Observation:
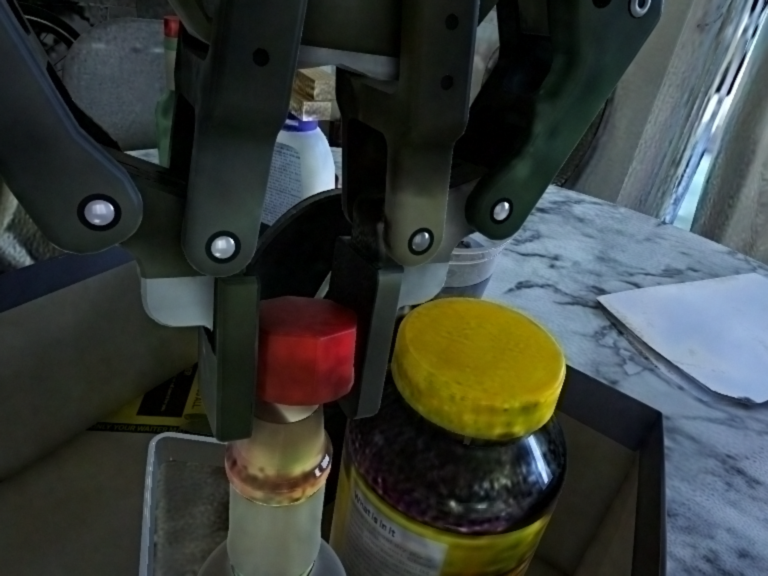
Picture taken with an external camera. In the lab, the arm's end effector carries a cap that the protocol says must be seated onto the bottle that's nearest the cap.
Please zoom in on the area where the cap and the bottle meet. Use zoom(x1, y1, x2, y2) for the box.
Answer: zoom(150, 240, 390, 480)
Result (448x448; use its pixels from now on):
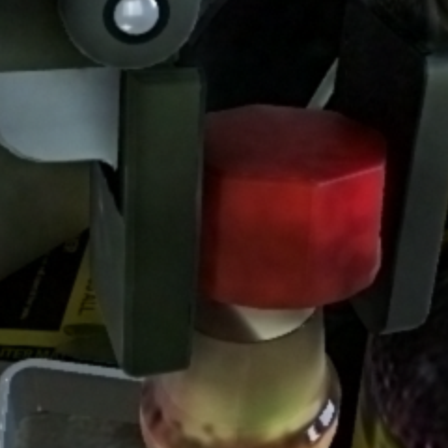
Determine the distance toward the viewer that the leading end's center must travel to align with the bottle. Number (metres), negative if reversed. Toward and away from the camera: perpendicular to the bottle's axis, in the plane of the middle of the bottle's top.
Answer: -0.0043
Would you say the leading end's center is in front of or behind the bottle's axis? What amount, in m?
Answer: in front, 0.0043 m
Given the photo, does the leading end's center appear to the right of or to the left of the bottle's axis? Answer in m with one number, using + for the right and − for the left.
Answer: 0.0030
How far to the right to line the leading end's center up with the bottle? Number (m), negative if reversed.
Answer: -0.0030
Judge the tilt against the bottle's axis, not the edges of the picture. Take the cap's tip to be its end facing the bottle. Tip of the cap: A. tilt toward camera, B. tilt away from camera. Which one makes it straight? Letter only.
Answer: B
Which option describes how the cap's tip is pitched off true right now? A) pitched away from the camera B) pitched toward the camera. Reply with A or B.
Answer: B
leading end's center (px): (275, 257)
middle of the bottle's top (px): (248, 289)
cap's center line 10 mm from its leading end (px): (280, 176)
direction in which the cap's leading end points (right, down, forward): [-0.09, 0.95, 0.29]
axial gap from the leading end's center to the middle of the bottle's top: 0.0092 m
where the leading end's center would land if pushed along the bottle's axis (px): (271, 315)
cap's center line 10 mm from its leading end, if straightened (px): (280, 188)
